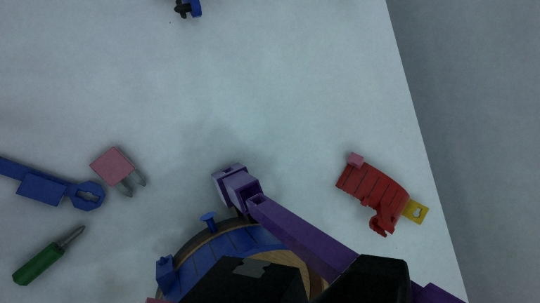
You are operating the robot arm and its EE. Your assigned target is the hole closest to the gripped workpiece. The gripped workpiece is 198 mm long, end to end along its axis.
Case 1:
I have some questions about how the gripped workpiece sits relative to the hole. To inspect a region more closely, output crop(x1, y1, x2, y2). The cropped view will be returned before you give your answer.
crop(220, 160, 320, 260)
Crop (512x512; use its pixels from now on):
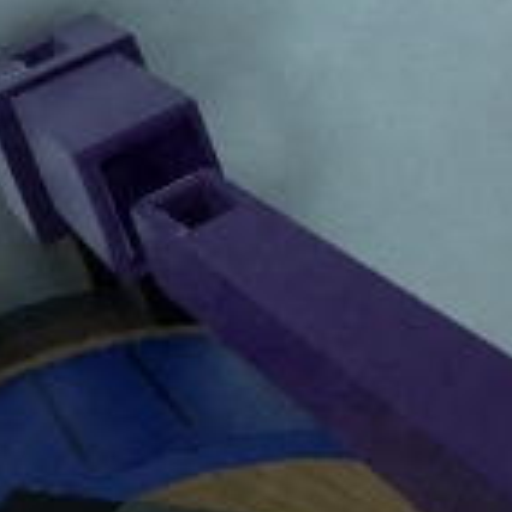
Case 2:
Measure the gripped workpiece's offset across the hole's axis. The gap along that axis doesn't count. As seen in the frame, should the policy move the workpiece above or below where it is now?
Above
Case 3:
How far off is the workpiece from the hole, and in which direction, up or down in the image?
1.8 mm down
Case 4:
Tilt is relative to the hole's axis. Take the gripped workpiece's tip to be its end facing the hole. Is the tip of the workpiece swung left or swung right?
It's swung left.
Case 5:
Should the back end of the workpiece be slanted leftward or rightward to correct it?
It should be slanted leftward.
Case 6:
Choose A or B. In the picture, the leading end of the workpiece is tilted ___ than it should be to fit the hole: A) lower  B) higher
B
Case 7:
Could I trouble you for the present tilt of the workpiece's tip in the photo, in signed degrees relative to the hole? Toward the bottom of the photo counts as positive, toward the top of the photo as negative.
-2°
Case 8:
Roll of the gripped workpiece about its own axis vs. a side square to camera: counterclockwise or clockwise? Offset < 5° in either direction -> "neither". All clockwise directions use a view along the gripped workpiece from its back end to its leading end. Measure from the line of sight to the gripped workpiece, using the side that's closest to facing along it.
Clockwise
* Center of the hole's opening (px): (160, 190)
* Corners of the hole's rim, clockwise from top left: (90, 160), (188, 115), (227, 219), (131, 265)
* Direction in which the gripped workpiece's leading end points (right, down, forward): [-0.44, -0.13, 0.89]
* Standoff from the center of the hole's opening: 0.0109 m
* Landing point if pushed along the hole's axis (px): (152, 201)
